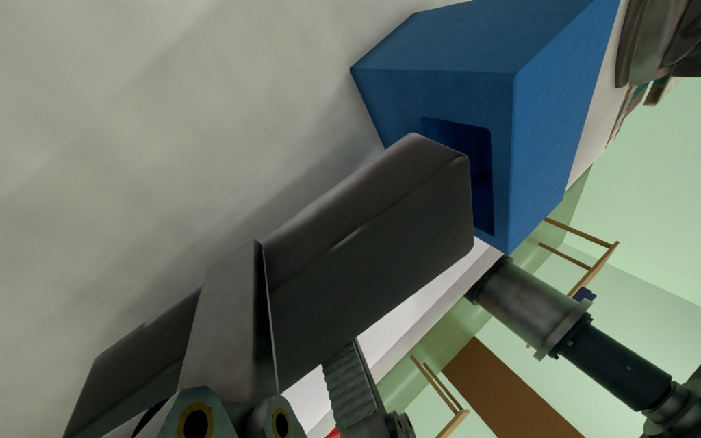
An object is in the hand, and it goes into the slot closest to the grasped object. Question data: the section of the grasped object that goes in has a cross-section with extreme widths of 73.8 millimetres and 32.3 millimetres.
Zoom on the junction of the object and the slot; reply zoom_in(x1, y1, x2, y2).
zoom_in(180, 18, 600, 438)
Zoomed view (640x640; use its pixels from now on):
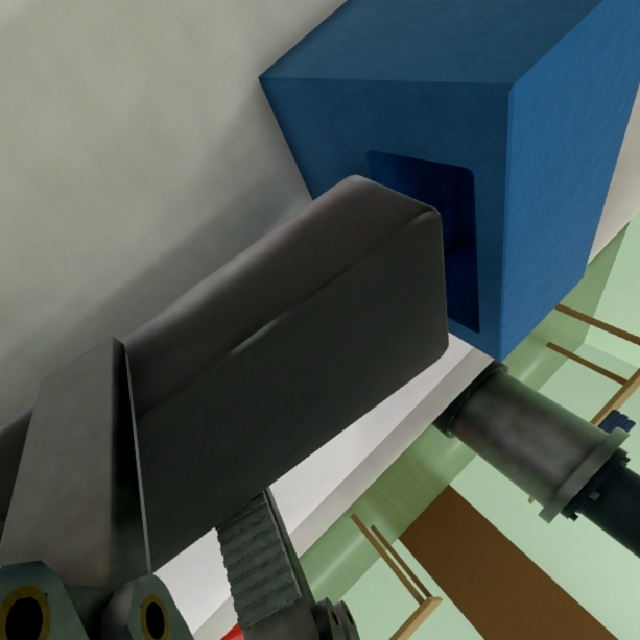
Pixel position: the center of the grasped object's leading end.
(411, 268)
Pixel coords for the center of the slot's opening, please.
(428, 251)
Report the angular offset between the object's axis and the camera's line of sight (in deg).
66°
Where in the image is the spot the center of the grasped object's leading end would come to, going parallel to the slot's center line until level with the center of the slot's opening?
(428, 251)
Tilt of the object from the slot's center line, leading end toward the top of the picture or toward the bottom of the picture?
down
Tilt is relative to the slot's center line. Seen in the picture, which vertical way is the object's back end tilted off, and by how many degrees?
Up, 8°
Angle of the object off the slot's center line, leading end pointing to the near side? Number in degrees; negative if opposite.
1
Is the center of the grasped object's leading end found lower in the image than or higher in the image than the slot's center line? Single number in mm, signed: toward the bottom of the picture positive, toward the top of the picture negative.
0
